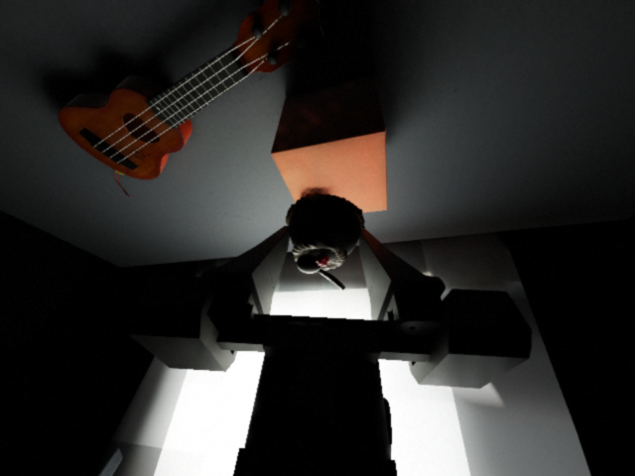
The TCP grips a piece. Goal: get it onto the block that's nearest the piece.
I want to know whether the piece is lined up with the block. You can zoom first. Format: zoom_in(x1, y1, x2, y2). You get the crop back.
zoom_in(140, 30, 480, 370)
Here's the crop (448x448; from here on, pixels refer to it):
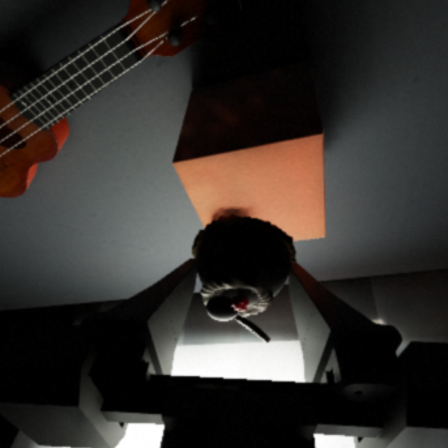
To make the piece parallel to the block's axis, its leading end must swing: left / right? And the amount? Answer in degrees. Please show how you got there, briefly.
Leading end at (244, 251)
50 mm back along its center line: (239, 323)
If it were straight, that would be at (240, 324)
The difference has a component of 1.4 px left
At about 1.83 px/mm, that's 1.4 / 1.83 = 0.8 mm
Its back end leans asin(0.8 / 50) = 1° that way, so its leading end points right
So: 1 deg left
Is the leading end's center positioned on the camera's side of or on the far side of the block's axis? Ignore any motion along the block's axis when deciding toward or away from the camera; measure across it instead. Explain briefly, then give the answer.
Leading end at (244, 251), block at (257, 204)
Gap along the axis ≈ 58.6 mm
Pushed straight on, it lands at (247, 188)
Its miss has a component of 15.5 px towards the camera
Scale that way ≈ 1.0 px/mm
Offset = 15.5 / 1.0 = 15.5 mm
So: Camera's side
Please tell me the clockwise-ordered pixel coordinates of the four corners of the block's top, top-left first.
(170, 162), (324, 131), (326, 237), (215, 250)
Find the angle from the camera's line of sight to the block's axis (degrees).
44
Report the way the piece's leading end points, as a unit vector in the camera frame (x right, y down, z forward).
[0.08, -0.83, 0.56]
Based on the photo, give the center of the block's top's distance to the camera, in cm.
24.6 cm
